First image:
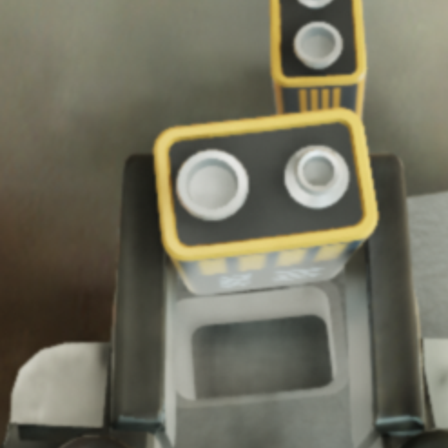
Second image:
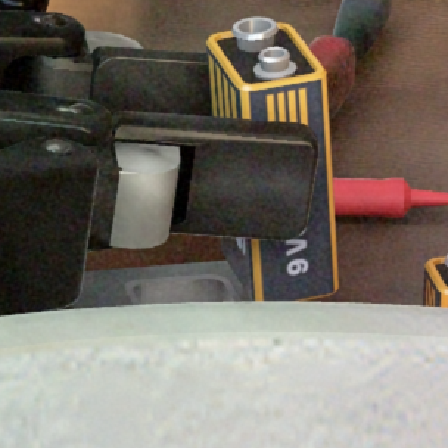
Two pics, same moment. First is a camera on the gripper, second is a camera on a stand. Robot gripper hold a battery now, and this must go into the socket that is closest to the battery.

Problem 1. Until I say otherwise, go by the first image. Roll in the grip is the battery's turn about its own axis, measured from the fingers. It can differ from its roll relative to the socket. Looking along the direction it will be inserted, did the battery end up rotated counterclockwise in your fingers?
Yes
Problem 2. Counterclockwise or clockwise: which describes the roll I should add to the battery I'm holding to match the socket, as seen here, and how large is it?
Clockwise, 2°.
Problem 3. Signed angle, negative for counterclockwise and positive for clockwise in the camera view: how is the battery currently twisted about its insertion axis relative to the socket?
-2°
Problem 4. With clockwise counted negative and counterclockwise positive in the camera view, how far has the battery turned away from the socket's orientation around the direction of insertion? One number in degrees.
+2°
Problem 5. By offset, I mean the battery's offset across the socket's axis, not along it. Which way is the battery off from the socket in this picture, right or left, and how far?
Right, 2 mm
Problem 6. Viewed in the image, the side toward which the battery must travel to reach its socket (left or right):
Left
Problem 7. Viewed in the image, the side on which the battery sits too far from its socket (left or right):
Right
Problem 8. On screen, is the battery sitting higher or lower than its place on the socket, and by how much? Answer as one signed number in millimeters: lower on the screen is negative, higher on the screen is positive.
+17 mm
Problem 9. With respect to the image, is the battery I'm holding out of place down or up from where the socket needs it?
up
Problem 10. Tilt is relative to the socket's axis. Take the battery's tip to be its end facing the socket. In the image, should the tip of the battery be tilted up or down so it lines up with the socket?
down
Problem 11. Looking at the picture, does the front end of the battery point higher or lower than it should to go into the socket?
higher
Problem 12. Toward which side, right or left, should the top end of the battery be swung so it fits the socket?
left
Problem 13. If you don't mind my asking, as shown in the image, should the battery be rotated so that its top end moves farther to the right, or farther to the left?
Its top end should move 4° farther to the left.
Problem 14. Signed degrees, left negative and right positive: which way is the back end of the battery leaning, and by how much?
+4°
